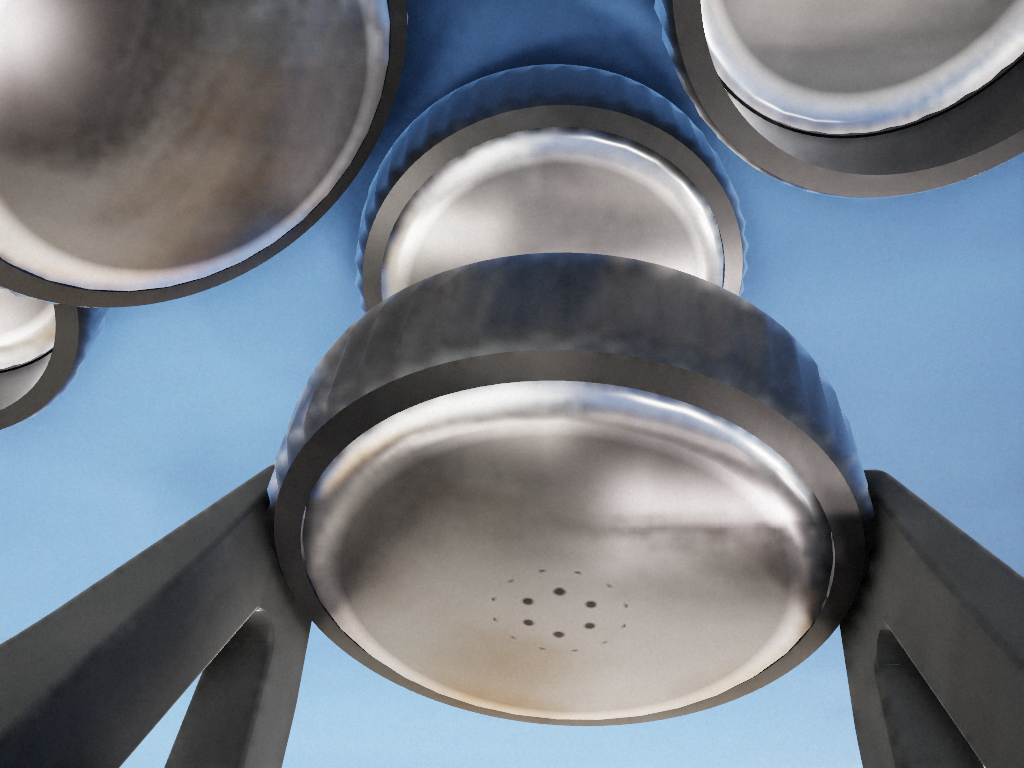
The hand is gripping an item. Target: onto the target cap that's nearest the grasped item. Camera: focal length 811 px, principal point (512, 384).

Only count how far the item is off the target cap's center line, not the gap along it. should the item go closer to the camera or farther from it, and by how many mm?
farther from the camera, 0.6 mm
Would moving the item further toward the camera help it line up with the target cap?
No
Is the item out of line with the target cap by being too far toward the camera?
Yes
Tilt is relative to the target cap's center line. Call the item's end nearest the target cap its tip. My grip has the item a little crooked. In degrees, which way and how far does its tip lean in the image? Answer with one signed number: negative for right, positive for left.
-6°
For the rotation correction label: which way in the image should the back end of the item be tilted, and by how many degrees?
Right, 6°
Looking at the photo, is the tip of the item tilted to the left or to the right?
To the right.
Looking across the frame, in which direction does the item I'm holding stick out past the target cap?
To the left.
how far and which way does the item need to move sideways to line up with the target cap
1.5 mm right
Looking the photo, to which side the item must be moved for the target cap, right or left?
Right
